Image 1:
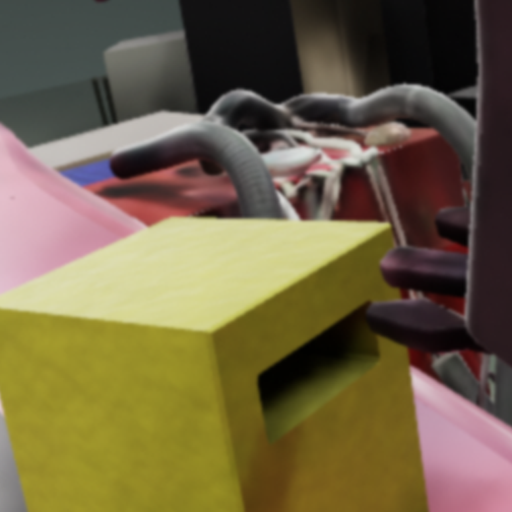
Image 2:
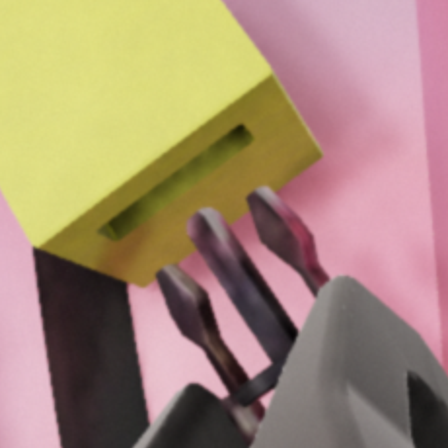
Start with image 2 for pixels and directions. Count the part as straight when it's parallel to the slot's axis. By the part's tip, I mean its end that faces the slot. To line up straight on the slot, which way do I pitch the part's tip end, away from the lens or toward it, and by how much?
Away from the lens, 4°
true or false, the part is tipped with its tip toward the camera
true
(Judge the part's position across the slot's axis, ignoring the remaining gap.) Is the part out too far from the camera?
No
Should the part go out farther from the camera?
Yes
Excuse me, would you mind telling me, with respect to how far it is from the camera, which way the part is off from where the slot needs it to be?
Too near the camera
